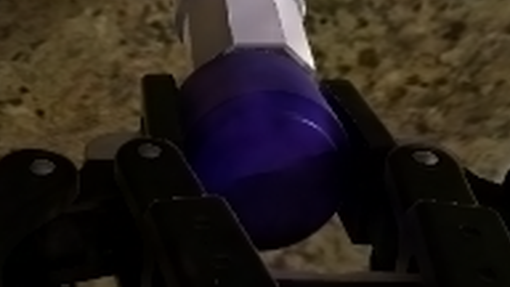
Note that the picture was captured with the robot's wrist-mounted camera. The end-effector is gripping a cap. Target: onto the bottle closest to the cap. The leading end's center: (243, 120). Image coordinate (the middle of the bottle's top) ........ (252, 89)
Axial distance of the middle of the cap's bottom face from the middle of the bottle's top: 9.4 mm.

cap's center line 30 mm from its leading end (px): (269, 184)
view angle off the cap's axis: 27°
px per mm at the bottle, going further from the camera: 2.9
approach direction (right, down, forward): [-0.01, -0.69, 0.72]
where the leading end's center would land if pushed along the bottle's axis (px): (238, 92)
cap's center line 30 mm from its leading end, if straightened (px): (262, 225)
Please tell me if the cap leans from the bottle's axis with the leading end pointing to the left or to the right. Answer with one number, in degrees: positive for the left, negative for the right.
6
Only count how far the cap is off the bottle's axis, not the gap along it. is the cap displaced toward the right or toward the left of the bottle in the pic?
toward the left
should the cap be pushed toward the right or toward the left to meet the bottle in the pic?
toward the right
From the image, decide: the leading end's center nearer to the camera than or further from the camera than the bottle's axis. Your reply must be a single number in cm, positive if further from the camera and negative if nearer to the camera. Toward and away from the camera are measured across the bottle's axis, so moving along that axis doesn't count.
0.01
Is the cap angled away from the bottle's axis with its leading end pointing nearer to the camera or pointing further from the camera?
further
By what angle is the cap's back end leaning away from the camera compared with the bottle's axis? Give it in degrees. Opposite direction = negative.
-21
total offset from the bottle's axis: 0.33 cm
